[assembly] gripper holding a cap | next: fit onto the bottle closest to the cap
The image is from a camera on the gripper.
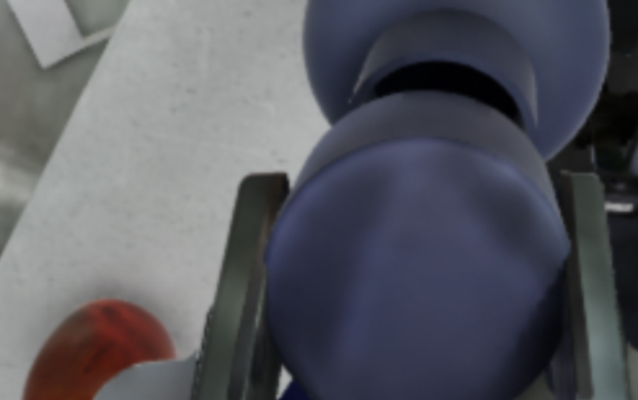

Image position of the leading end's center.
(425,215)
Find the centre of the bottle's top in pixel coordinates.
(440,139)
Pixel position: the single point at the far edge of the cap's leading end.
(405,336)
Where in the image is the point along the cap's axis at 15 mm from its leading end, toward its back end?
(421,253)
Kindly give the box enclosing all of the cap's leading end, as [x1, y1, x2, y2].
[294, 89, 554, 336]
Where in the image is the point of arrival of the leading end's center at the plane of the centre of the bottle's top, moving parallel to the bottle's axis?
(438,139)
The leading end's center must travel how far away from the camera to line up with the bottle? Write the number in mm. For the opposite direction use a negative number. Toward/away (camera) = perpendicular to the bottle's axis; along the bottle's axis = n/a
0
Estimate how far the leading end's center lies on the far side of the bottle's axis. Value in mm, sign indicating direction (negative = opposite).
0
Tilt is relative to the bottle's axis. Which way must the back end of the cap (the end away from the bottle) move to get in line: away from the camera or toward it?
Away from the camera
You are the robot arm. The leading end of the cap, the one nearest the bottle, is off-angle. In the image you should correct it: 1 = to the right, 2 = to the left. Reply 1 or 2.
1
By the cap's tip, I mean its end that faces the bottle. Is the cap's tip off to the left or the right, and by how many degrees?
The left, 2°
